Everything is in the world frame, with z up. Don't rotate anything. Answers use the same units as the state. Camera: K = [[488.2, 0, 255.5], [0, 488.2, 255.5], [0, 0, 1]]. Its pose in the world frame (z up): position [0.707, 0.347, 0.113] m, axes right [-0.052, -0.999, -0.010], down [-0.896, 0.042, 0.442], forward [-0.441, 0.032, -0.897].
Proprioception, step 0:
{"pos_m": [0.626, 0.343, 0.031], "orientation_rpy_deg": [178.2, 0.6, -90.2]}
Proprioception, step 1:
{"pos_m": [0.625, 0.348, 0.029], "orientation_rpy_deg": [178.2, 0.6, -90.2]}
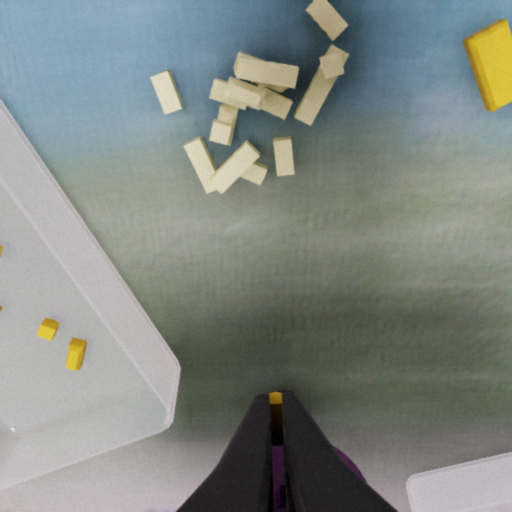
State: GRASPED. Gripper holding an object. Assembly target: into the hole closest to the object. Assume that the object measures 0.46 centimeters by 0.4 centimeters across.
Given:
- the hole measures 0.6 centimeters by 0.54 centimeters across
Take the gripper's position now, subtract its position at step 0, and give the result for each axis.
[-0.001, 0.005, -0.002]
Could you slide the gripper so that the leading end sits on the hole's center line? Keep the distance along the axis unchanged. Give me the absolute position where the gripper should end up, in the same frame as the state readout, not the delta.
[0.625, 0.346, 0.034]
